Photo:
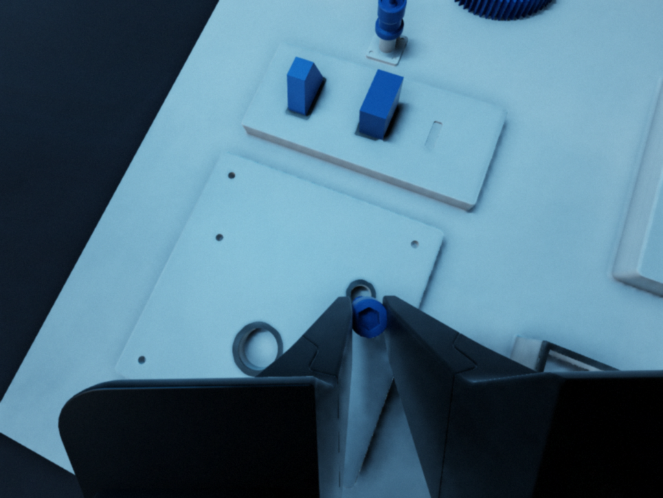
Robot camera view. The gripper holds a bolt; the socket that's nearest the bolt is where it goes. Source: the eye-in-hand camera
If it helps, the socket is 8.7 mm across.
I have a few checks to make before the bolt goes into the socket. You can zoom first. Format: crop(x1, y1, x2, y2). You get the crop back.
crop(320, 260, 420, 360)
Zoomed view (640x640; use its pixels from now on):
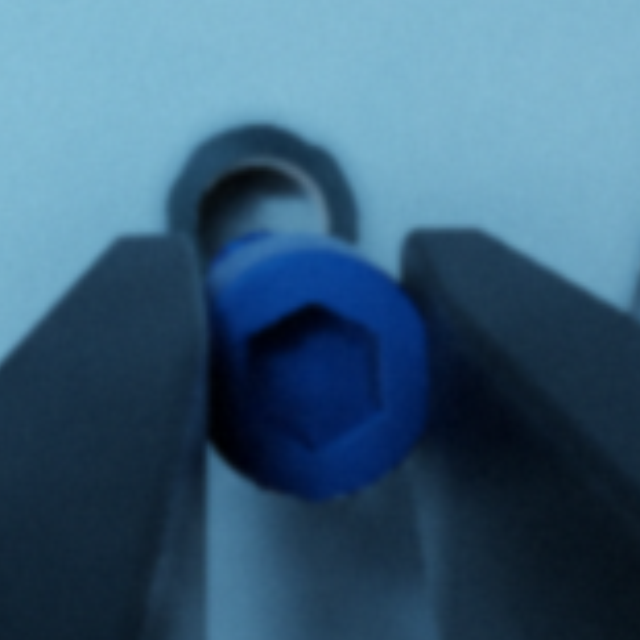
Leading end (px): (265, 293)
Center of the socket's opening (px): (262, 222)
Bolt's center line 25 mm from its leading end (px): (308, 365)
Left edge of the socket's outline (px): (195, 222)
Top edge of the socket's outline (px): (261, 155)
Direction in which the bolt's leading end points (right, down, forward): [0.01, 0.04, 1.00]
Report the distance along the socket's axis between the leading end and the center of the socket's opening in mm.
Unclear from nearly end-on: roughly 2 to 16 mm. A side view would settle it.
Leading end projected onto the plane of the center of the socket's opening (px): (263, 293)
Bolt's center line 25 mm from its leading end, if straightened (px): (277, 288)
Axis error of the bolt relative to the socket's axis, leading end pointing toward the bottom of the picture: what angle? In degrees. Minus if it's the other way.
-9
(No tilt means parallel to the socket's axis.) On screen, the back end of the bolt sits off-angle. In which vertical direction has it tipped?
Down
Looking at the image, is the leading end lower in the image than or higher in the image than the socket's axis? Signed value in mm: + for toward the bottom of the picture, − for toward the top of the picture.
4.6
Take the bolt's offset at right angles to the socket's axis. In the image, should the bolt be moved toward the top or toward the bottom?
Top
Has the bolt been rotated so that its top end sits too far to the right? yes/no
yes
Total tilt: 10°
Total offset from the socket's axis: 4.6 mm
